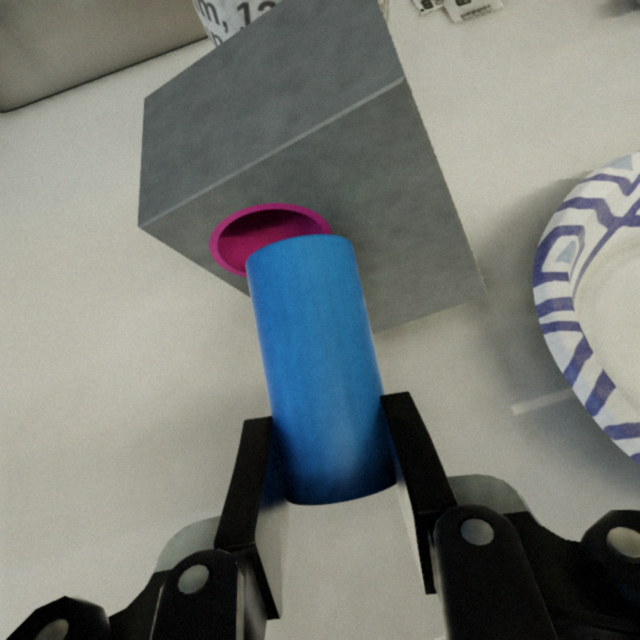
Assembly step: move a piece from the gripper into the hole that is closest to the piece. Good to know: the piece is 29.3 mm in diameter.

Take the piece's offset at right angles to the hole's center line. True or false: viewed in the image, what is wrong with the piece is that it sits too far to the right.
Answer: True
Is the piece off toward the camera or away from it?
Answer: toward
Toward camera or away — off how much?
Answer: 2 mm toward the camera.
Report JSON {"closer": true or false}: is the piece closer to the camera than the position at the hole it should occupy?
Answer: {"closer": true}
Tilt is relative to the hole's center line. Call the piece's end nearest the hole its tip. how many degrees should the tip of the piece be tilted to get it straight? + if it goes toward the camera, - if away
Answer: -16°
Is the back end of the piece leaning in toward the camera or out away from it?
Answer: away
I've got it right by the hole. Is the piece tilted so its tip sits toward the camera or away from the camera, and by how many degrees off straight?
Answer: Tip toward the camera, 16°
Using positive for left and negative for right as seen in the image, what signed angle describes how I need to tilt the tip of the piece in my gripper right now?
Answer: -3°
